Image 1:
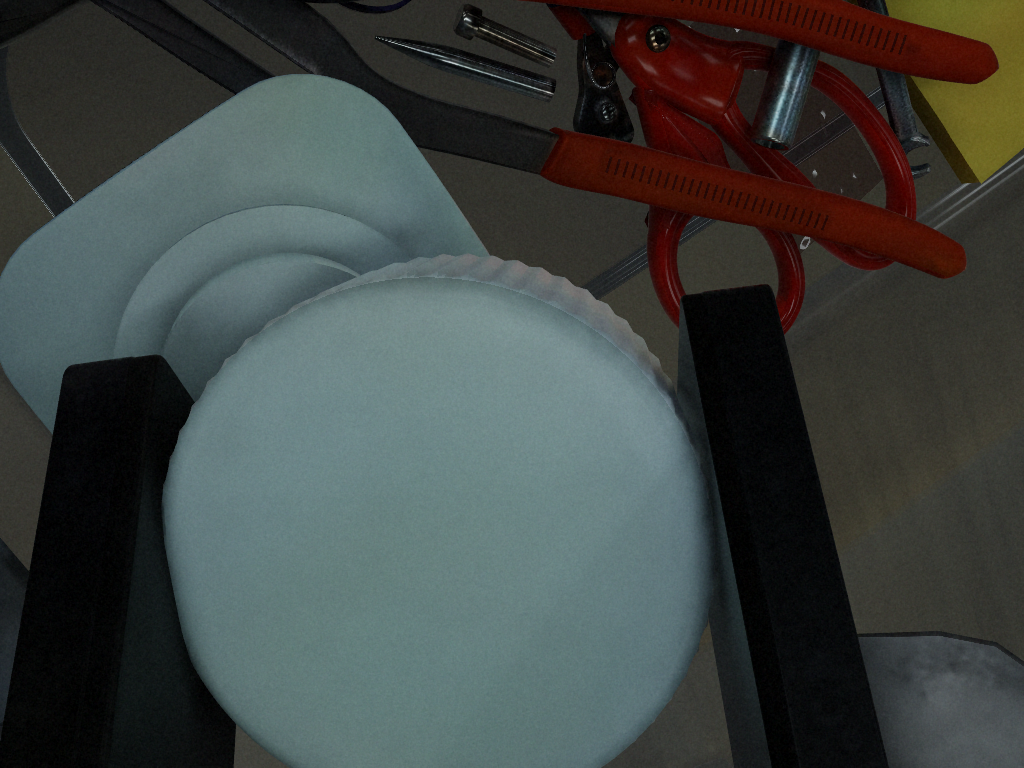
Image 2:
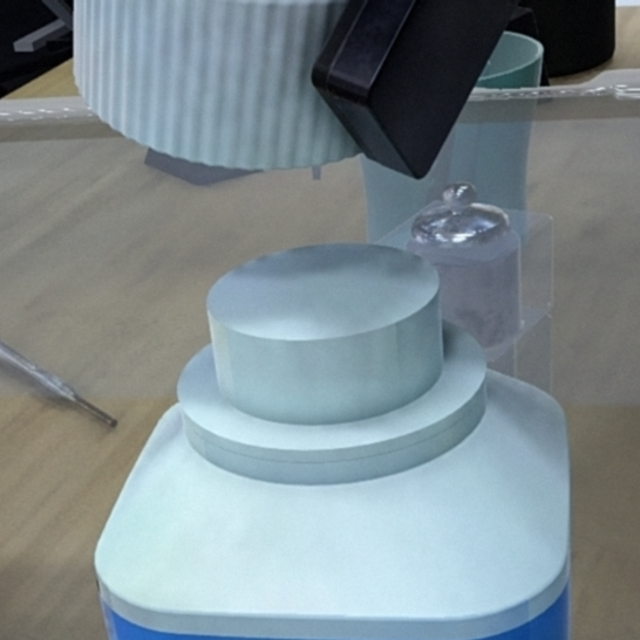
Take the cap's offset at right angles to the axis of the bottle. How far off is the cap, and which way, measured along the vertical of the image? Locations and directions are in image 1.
3.9 mm toward the bottom
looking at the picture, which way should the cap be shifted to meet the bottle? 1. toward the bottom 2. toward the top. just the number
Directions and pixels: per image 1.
2
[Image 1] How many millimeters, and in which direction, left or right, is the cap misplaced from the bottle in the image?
13.4 mm, right
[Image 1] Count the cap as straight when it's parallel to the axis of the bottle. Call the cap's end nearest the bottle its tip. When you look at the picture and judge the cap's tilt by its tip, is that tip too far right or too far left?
The tip is too far right.
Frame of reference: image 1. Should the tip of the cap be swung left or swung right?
It should be swung left.
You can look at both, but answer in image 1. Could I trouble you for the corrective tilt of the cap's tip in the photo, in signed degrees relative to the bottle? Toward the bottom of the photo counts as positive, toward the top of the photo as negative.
-2°
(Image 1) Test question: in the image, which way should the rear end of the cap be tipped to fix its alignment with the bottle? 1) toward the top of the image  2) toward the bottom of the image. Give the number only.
2
